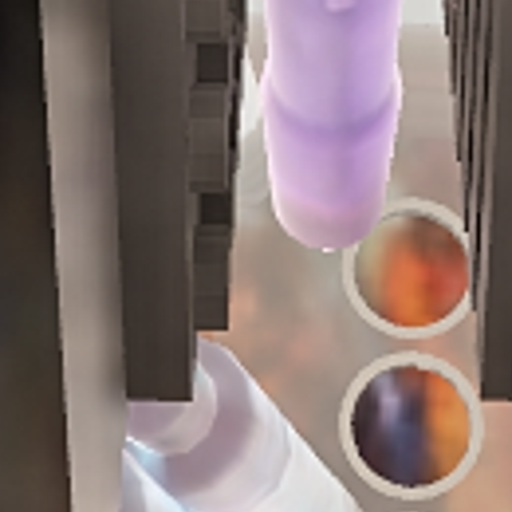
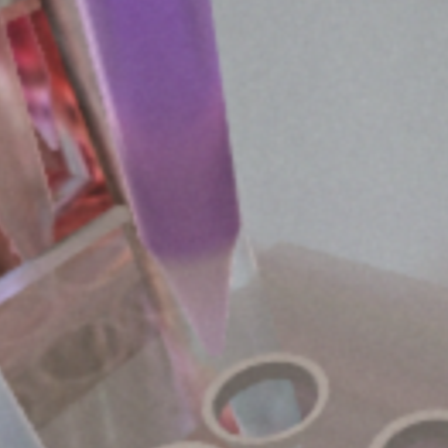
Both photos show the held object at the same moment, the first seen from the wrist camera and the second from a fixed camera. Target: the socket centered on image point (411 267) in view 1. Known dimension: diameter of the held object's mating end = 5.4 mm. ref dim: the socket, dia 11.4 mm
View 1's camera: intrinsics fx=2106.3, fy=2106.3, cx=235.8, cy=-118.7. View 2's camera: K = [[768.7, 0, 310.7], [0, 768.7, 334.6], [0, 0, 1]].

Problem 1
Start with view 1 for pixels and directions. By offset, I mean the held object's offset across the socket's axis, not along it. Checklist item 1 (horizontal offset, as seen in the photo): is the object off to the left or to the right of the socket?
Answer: Left
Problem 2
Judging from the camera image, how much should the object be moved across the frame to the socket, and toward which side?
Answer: 8.2 mm toward the right
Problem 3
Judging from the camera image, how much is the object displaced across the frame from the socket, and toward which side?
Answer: 8.2 mm toward the left
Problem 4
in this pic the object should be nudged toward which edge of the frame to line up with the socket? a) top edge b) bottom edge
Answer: b
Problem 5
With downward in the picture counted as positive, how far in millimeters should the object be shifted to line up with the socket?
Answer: +2.2 mm
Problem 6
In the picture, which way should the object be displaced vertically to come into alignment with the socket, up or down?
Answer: Down
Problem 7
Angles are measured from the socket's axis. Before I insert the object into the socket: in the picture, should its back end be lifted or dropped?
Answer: Dropped
